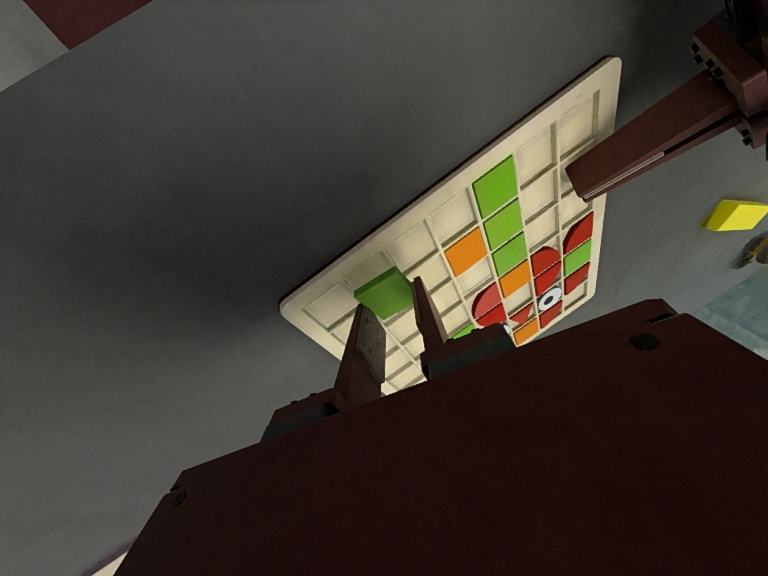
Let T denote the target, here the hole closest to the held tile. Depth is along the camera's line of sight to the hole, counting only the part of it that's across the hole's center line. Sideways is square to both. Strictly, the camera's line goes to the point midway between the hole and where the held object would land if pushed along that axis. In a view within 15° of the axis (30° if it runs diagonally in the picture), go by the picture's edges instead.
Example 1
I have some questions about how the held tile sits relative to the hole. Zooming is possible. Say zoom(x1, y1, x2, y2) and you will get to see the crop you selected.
zoom(300, 170, 450, 320)
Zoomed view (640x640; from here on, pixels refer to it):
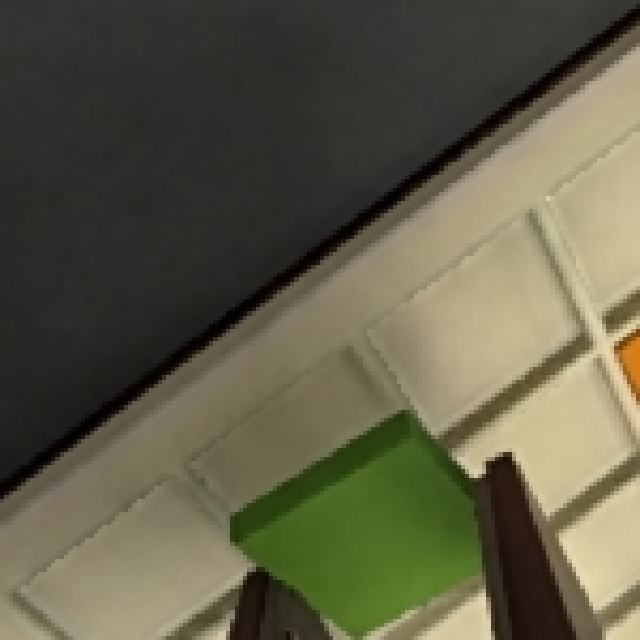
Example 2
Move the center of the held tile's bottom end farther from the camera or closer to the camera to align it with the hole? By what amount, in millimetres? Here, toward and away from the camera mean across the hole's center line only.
3.5 mm farther
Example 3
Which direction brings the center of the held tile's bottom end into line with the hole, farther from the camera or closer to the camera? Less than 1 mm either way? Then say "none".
farther
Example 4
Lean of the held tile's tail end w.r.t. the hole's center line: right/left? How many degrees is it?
16° left
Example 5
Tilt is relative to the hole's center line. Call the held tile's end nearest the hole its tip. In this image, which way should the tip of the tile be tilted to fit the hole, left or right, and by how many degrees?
Left, 16 degrees
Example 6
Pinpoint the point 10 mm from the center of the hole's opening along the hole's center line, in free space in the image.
(341, 506)
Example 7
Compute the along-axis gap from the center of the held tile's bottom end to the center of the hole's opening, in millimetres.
19.3
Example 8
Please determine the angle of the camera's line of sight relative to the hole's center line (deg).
41
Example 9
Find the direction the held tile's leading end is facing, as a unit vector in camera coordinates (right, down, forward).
[-0.14, -0.70, 0.70]
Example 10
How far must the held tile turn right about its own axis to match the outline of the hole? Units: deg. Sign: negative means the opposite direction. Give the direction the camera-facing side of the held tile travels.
9
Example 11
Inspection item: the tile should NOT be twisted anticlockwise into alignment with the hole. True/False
True
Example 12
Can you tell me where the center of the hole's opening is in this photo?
(314, 464)
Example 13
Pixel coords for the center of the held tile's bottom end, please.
(375, 521)
